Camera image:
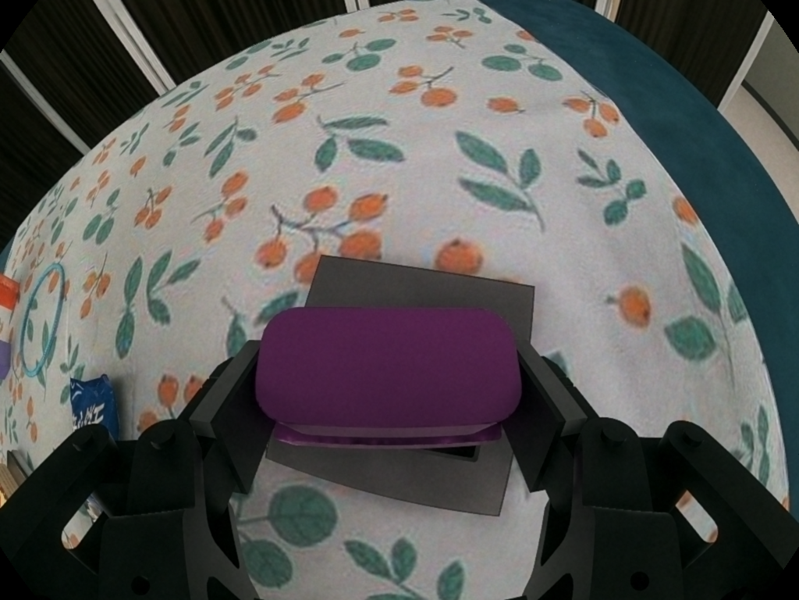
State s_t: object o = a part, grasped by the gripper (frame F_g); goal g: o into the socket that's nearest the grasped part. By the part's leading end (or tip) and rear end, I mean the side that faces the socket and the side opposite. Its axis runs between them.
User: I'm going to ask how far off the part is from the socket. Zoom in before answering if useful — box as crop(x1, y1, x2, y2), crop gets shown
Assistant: crop(220, 220, 540, 540)
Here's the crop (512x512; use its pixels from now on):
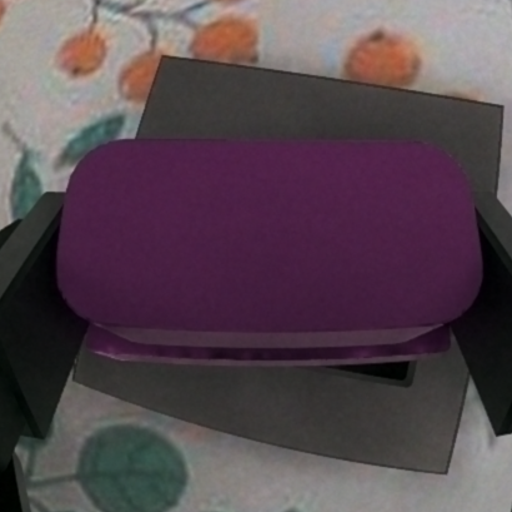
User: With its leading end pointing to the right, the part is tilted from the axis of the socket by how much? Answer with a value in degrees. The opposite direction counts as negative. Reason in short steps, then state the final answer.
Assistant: Leading end at (267, 290)
30 mm back along its center line: (269, 252)
If it were straight, that would be at (237, 281)
The difference has a component of 30.1 px to the right
At about 6.37 px/mm, that's 30.1 / 6.37 = 4.7 mm
Its rear end leans asin(4.7 / 30) = 9° that way, so its leading end points to the left
Answer: -9
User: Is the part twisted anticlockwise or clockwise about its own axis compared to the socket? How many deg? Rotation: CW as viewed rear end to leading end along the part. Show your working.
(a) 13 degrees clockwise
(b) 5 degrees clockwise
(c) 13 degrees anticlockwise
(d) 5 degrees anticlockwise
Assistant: Across its leading end, its midline runs from (119, 285) to (415, 286)
Matched to the socket, that would run from (126, 253) to (414, 320)
So it's rolled about 13° anticlockwise
Answer: c
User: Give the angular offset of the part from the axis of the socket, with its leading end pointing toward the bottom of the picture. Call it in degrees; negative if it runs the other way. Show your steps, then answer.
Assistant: Leading end at (267, 290)
30 mm back along its center line: (269, 252)
If it were straight, that would be at (237, 281)
The difference has a component of 29.3 px toward the top of the picture
At about 6.39 px/mm, that's 29.3 / 6.39 = 4.6 mm
Its rear end leans asin(4.6 / 30) = 9° that way, so its leading end points toward the bottom of the picture
Answer: 9
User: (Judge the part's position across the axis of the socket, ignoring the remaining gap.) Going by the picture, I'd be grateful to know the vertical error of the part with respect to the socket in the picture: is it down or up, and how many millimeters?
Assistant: Down, 1.0 mm
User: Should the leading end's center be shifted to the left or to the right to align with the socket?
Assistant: Right
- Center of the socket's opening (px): (283, 288)
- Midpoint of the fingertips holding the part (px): (268, 246)
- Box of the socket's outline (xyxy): [135, 189, 438, 388]
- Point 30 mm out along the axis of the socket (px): (261, 279)
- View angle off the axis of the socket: 8 degrees
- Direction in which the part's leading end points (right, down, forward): [-0.04, 0.49, 0.87]
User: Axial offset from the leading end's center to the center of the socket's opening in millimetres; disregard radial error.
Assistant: Hard to tell when looking along the axis: probably 3 to 16 mm. A look from the side would settle it.
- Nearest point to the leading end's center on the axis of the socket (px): (277, 285)
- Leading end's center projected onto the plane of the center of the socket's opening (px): (274, 292)
